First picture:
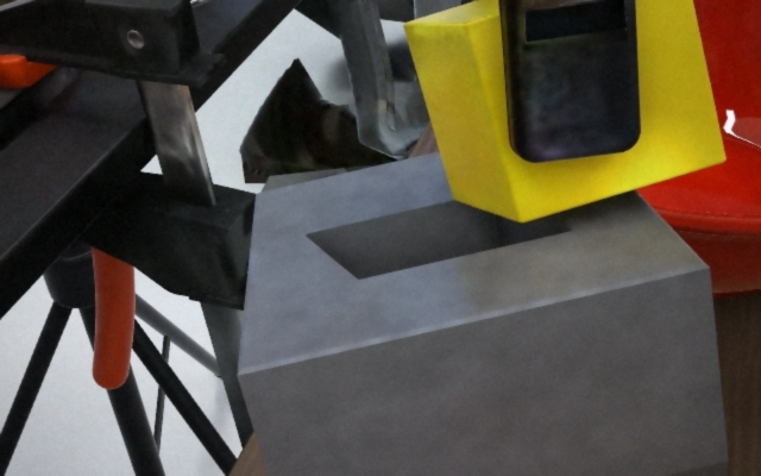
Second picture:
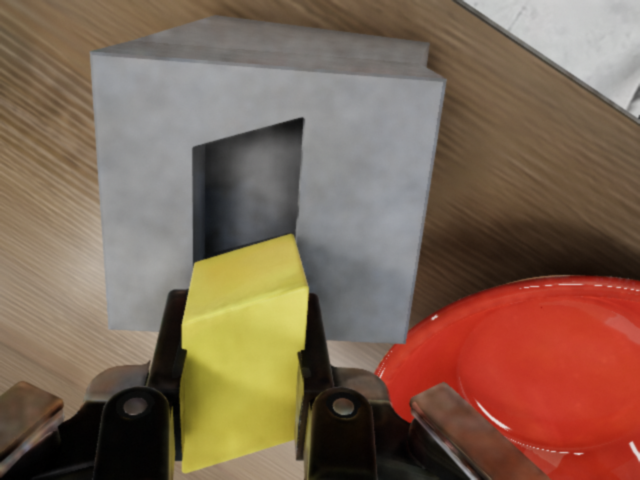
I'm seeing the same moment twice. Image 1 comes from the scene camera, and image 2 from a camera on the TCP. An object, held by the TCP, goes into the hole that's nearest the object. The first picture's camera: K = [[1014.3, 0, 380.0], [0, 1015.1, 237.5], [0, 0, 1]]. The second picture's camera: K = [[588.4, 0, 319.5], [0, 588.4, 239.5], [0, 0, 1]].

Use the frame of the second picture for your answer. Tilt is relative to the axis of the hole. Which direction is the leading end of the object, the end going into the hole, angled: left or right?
left

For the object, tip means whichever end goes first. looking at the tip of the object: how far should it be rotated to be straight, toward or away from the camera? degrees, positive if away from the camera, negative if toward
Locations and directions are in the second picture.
-5°

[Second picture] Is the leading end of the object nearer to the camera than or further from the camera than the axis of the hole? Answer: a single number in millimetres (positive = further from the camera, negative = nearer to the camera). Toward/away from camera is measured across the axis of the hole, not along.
30.4

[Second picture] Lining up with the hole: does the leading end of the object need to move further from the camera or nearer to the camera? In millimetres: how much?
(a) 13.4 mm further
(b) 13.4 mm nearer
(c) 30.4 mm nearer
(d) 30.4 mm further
c
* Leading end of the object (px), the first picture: [581, 182]
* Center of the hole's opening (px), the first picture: [430, 232]
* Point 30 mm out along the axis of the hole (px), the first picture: [399, 85]
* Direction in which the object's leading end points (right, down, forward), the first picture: [0.28, 0.91, 0.31]
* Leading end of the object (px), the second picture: [242, 312]
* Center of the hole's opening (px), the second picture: [246, 206]
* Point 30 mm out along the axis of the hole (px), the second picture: [234, 251]
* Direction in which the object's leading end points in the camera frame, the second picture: [-0.11, -0.32, 0.94]
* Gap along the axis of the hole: 3.2 mm
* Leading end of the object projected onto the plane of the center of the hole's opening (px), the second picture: [243, 307]
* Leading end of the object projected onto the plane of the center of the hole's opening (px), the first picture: [583, 197]

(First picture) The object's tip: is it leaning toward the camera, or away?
toward

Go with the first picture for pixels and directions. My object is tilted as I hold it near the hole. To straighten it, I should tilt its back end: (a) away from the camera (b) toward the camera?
b
